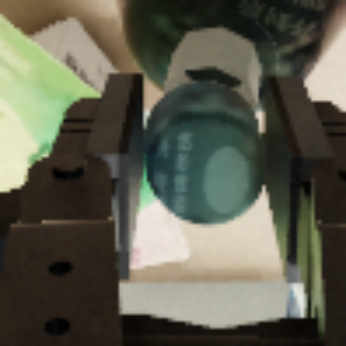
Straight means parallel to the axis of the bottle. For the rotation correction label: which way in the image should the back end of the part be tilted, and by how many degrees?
Left, 6°
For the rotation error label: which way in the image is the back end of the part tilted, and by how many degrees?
Right, 6°
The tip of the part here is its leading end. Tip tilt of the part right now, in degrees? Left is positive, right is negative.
+6°
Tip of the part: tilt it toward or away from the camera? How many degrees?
Toward, 22°
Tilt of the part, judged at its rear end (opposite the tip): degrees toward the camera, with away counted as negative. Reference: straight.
22°
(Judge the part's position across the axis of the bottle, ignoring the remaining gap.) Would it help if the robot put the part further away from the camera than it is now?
No
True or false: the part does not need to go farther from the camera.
True
